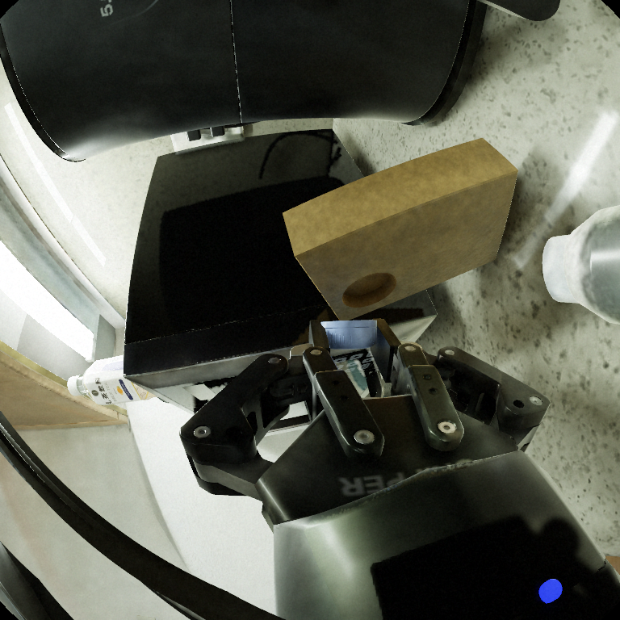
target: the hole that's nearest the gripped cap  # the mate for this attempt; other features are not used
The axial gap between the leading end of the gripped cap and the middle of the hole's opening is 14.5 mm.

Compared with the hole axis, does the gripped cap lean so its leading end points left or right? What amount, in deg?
Right, 19 degrees
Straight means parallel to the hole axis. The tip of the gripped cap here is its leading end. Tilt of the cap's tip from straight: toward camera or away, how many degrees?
Toward, 22°
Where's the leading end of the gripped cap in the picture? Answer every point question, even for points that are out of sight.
[348, 321]
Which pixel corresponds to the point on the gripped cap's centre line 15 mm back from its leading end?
[349, 347]
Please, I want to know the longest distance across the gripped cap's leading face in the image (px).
56 px
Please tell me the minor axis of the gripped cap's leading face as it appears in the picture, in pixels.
2 px
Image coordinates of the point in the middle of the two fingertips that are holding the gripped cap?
[346, 334]
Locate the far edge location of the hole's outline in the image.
[373, 304]
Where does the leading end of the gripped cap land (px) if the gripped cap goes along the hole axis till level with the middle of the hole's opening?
[341, 300]
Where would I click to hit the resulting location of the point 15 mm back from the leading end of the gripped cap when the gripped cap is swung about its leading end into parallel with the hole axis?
[356, 344]
